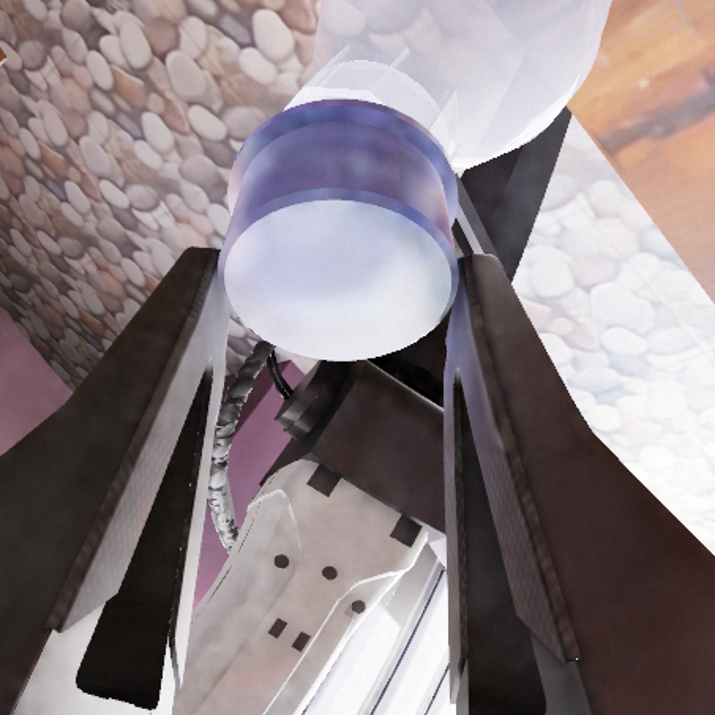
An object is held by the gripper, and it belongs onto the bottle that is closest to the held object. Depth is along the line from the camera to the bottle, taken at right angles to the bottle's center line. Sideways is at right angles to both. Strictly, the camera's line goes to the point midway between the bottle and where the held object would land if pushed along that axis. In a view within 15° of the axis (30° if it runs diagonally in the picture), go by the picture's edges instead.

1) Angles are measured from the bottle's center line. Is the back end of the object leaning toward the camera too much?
Yes
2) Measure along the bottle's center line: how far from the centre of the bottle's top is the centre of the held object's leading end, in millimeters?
7.3 mm
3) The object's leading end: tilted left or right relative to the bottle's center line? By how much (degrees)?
19 degrees left
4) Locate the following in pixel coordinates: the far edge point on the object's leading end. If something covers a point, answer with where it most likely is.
x=292, y=268
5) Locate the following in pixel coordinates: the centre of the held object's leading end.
x=342, y=196
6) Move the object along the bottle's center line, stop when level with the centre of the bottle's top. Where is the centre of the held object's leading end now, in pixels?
x=362, y=170
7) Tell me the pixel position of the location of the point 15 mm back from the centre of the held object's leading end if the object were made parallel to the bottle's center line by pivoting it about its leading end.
x=294, y=256
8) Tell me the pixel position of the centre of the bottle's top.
x=348, y=162
